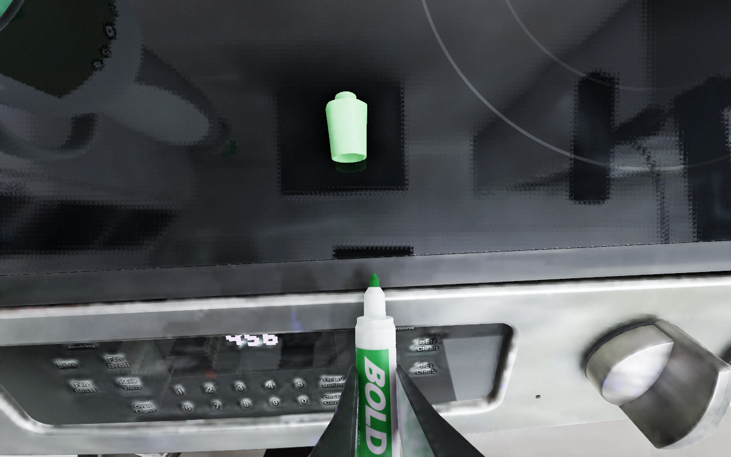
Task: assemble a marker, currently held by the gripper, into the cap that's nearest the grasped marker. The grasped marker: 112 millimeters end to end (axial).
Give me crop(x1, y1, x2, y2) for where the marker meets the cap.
crop(270, 130, 510, 370)
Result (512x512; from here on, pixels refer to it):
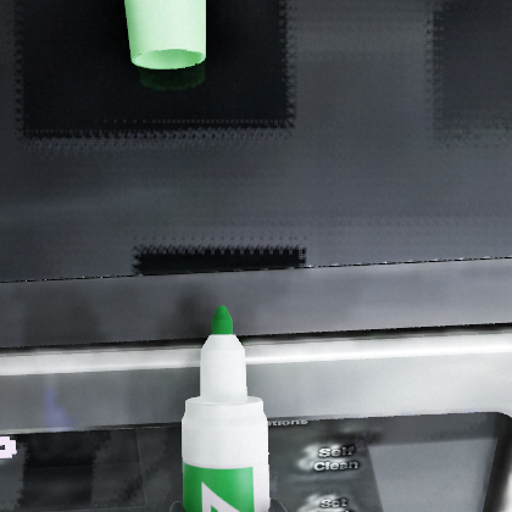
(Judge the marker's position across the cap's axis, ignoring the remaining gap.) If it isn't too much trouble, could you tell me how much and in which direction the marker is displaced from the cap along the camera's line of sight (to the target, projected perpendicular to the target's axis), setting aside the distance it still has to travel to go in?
1.5 mm away from the camera
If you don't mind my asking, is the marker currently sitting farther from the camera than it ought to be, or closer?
farther
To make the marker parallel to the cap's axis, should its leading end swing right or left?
left
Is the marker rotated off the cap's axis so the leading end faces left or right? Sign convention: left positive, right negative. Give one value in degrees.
-2
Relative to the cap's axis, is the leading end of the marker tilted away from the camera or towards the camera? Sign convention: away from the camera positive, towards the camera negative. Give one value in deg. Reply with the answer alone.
10
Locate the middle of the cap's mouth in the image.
[168, 59]
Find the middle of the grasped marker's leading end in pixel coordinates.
[221, 305]
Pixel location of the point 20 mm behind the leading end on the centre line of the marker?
[223, 404]
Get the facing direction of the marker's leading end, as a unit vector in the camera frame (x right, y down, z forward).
[-0.02, -0.98, 0.20]
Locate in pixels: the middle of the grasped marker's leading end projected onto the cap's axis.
[183, 309]
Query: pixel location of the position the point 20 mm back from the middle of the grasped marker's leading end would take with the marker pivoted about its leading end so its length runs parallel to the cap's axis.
[227, 400]
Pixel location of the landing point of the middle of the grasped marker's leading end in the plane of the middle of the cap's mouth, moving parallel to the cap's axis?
[207, 59]
